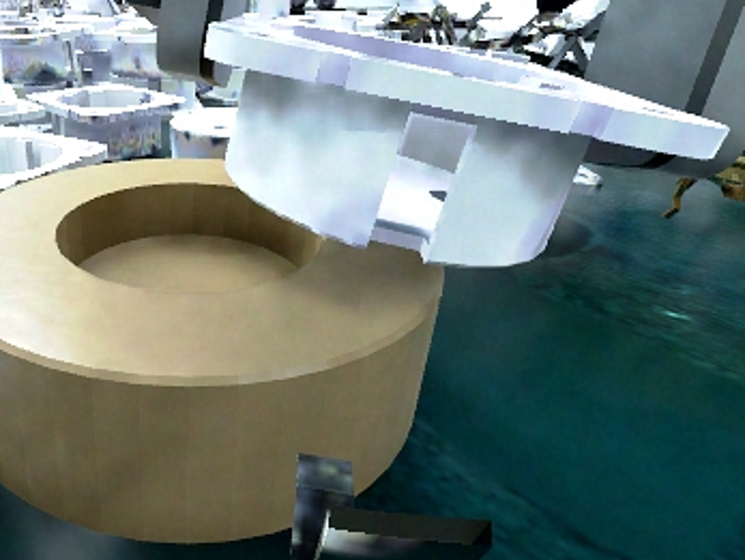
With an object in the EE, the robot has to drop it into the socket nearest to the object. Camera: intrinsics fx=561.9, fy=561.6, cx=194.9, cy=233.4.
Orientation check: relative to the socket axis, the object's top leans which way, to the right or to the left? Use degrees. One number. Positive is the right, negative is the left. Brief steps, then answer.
Lower end at (374, 194)
10 mm back along its center line: (397, 122)
If it were straight, that would be at (385, 120)
The difference has a component of 12.1 px to the right
At about 8.09 px/mm, that's 12.1 / 8.09 = 1.5 mm
Its top leans asin(1.5 / 10) = 9° that way, so its lower end points to the left
Final answer: 9

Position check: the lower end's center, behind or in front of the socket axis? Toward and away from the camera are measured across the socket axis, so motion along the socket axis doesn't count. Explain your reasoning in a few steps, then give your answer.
Lower end at (374, 194), socket at (188, 226)
Gap along the axis ≈ 10.4 mm
Pushed straight in, it lands at (363, 262)
Its miss has a component of 22.2 px toward the viewer
Scale that way ≈ 2.77 px/mm
Offset = 22.2 / 2.77 = 8.0 mm
Final answer: in front
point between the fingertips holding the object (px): (415, 80)
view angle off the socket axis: 66 deg
